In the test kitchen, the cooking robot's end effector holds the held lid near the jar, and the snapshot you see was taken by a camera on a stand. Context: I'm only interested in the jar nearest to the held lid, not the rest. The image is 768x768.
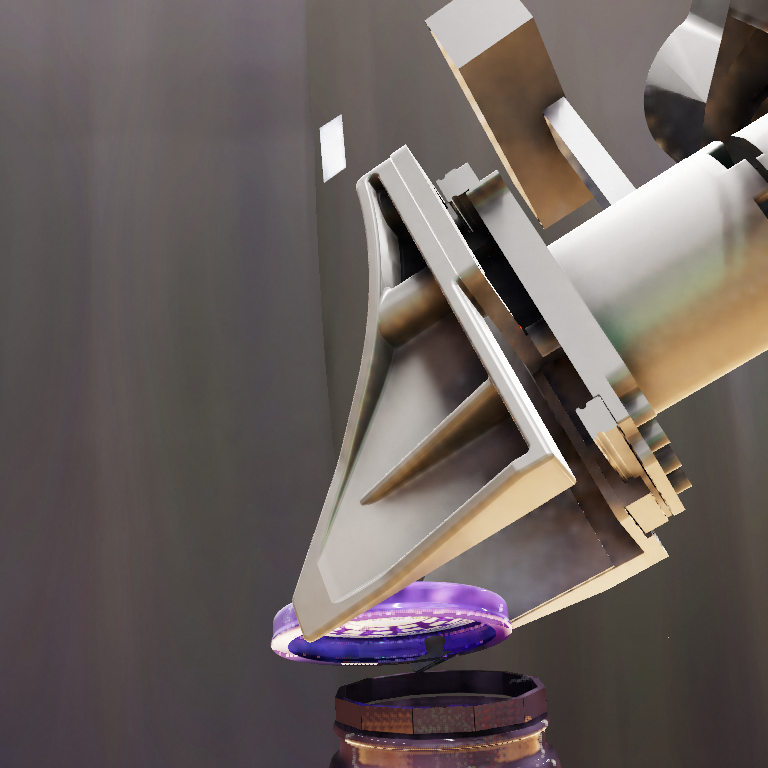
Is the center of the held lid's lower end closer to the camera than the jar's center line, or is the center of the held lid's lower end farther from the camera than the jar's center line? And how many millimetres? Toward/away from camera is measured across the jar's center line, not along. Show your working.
Bottom at (392, 642), jar at (438, 686)
Gap along the axis ≈ 14.1 mm
Pushed straight on, it lands at (394, 695)
Its miss has a component of 6.2 px closer to the camera
Scale that way ≈ 0.63 px/mm
Offset = 6.2 / 0.63 = 9.8 mm
Final answer: Closer, 9.8 mm
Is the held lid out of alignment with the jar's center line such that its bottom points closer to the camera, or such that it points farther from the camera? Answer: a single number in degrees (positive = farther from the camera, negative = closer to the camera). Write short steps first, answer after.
If it were straight, the held lid would be seen about 83° from end-on
It's seen about 102° from end-on
Its tail end leans 102 - 83 = 19° farther from the camera, so its bottom points closer to the camera
Final answer: -19
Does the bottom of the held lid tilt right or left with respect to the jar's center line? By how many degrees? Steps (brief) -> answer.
Bottom at (392, 642)
10 mm back along its center line: (389, 606)
If it were straight, that would be at (390, 605)
The difference has a component of 0.9 px left
At about 3.55 px/mm, that's 0.9 / 3.55 = 0.3 mm
Its tail end leans asin(0.3 / 10) = 2° that way, so its bottom points right
Final answer: Right, 2 deg
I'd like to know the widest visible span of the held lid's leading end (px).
243 px
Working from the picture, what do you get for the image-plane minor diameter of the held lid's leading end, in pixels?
52 px
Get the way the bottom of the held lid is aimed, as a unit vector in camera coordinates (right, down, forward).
[0.06, 0.88, -0.46]
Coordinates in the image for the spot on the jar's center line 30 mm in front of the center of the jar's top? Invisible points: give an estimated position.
(432, 579)
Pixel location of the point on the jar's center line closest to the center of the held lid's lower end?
(435, 635)
